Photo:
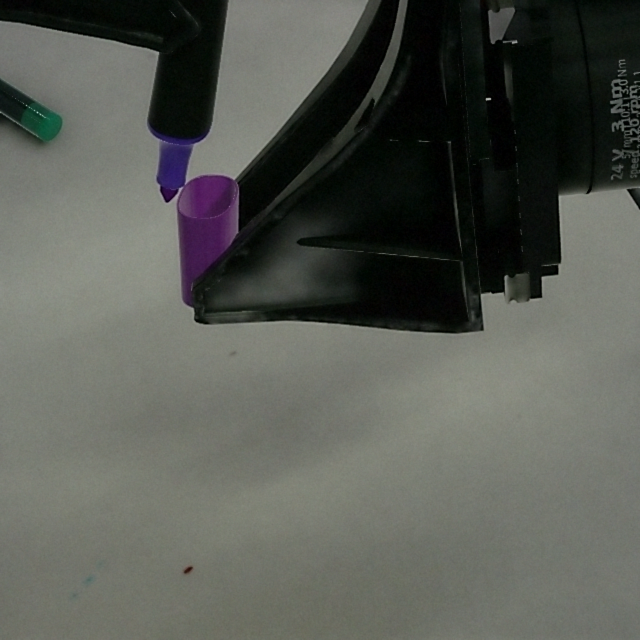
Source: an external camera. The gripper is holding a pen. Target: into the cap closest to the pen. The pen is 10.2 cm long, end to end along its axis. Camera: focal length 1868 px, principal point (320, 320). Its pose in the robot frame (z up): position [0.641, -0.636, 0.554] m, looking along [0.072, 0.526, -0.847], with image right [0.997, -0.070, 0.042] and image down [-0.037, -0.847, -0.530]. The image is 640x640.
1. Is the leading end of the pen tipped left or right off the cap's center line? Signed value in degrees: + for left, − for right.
10
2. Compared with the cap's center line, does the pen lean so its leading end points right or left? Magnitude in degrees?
left, 10°
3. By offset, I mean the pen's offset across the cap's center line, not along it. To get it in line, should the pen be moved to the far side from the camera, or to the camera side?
To the far side from the camera, 15 mm.
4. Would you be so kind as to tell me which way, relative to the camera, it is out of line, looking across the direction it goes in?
Toward the camera
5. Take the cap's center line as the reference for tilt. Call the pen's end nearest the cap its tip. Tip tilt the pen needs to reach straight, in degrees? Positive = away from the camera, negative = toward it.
-3°
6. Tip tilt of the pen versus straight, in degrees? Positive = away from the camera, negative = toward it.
+3°
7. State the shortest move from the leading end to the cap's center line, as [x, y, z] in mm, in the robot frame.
[11.3, 13.4, -6.7]
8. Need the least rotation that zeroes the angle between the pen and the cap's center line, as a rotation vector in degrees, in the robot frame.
[-3, -9, 4]
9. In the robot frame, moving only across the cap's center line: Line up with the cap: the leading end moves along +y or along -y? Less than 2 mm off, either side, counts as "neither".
+y
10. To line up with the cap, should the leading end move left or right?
right
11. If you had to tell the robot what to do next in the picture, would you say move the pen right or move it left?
I'd say move it right.
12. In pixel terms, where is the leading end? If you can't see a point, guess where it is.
(167, 202)
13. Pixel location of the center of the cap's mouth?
(207, 196)
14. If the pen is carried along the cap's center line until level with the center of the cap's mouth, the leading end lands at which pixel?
(168, 223)
